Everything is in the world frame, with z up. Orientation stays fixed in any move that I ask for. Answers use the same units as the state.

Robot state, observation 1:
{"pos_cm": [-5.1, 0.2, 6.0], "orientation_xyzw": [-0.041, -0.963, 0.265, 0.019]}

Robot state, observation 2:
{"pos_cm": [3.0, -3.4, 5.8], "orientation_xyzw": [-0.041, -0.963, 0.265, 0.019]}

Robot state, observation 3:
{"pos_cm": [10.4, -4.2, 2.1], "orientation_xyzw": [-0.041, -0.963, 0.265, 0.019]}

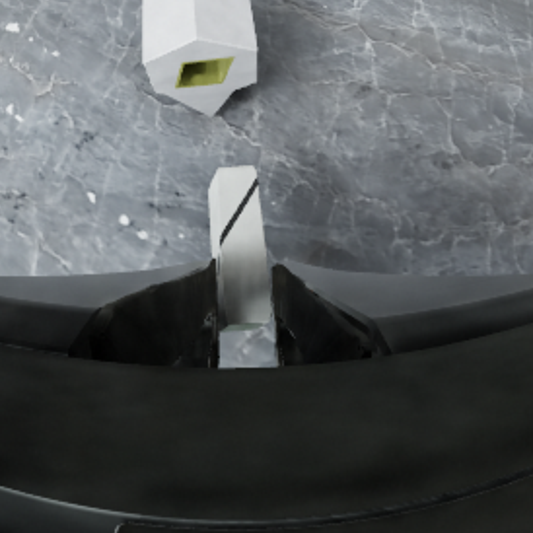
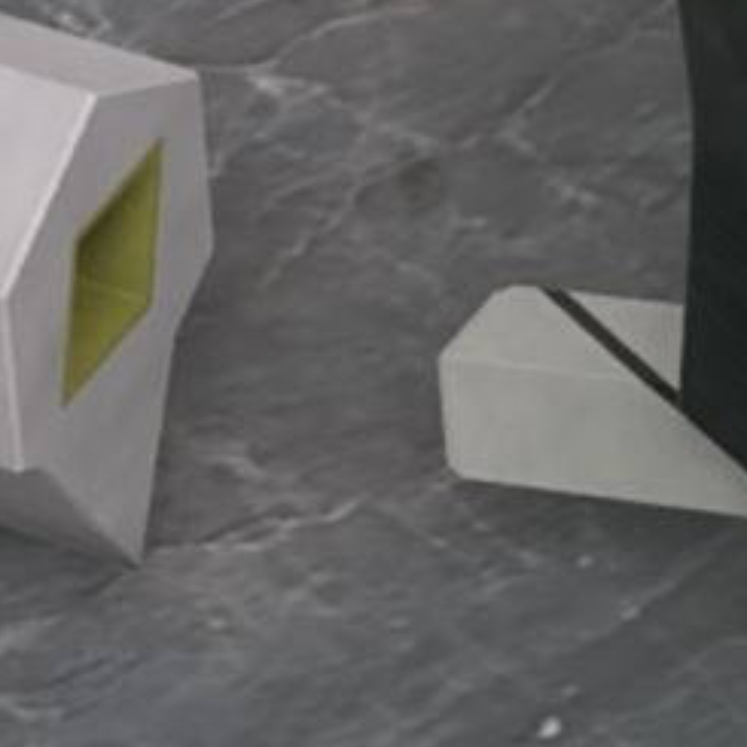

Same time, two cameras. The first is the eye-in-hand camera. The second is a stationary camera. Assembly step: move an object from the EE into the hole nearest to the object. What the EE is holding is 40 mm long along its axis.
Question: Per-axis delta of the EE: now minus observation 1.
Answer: [15.5, -4.4, -3.9]

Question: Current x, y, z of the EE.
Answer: [10.4, -4.2, 2.1]

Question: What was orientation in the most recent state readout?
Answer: [-0.041, -0.963, 0.265, 0.019]
